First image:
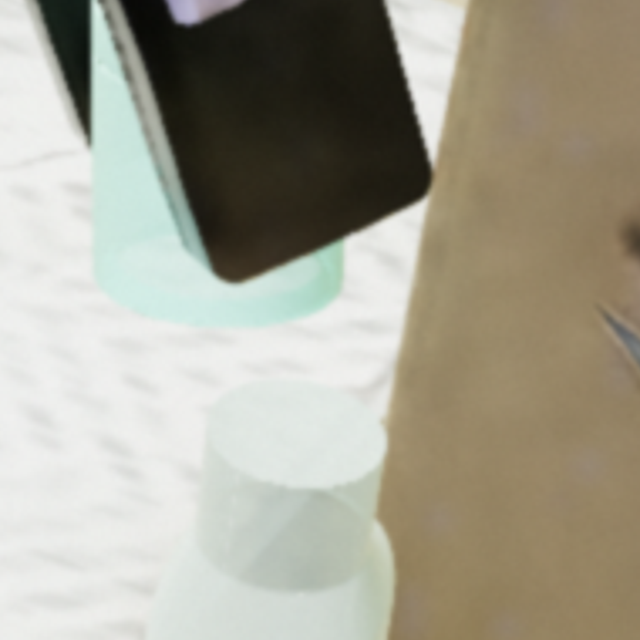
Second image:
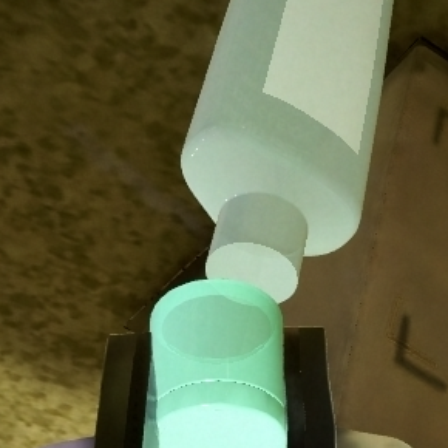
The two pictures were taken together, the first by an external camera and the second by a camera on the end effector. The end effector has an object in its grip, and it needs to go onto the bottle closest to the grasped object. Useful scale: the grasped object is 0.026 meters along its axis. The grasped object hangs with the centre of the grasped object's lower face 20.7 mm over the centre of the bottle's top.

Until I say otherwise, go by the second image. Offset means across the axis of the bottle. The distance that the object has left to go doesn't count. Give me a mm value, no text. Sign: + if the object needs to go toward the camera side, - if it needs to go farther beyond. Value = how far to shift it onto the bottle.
-10.1

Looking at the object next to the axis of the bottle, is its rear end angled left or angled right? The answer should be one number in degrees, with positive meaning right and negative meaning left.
11.5

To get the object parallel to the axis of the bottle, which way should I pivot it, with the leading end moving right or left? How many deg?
Right, 11.5°

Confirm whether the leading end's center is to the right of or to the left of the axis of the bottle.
Left
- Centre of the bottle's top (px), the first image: [296, 432]
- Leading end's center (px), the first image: [219, 279]
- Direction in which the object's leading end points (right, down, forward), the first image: [-0.11, 0.84, 0.54]
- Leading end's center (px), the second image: [216, 321]
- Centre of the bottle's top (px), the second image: [251, 275]
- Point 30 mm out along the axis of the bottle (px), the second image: [220, 403]
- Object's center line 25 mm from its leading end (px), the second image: [217, 443]
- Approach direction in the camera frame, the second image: [0.22, -0.78, 0.58]
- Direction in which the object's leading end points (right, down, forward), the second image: [0.02, -0.80, 0.60]
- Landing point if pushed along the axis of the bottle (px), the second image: [238, 234]
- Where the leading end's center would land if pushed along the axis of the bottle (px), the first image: [201, 461]
